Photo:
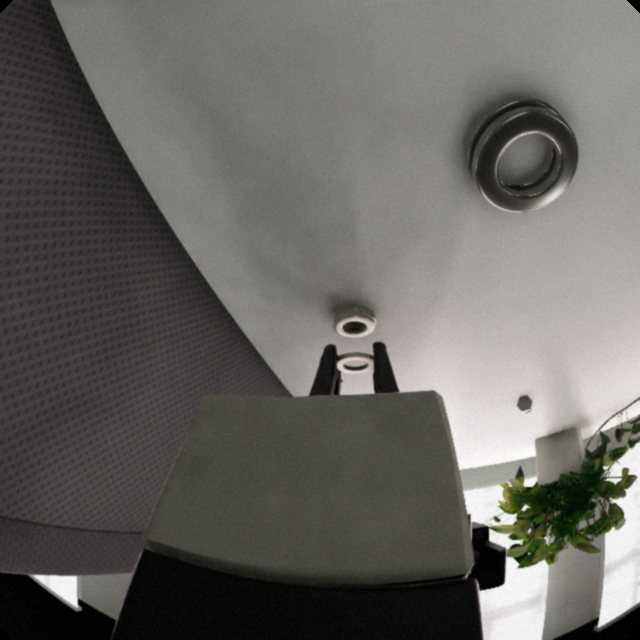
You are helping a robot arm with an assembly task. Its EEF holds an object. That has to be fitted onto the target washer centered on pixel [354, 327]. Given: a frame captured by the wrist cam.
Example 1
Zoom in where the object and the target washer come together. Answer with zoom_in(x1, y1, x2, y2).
zoom_in(290, 280, 390, 380)
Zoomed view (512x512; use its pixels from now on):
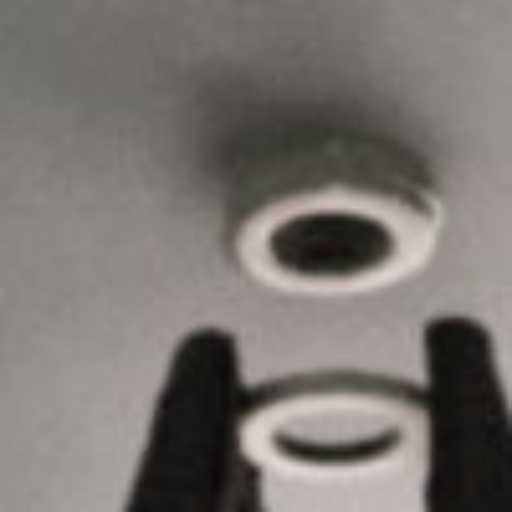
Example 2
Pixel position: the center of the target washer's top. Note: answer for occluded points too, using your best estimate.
(329, 245)
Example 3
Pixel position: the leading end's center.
(334, 418)
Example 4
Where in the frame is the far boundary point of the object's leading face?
(335, 461)
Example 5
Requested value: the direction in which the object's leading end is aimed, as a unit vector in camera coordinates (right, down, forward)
[0.04, -0.85, 0.53]
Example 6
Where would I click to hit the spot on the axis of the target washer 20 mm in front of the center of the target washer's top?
(335, 451)
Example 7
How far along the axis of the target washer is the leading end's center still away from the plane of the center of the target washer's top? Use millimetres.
15.0 mm
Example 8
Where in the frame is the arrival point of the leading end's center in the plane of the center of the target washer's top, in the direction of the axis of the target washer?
(330, 269)
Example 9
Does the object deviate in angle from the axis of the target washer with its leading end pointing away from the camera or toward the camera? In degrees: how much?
1° away
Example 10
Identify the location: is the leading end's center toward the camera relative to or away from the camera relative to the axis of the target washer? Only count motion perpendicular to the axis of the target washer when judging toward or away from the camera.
away
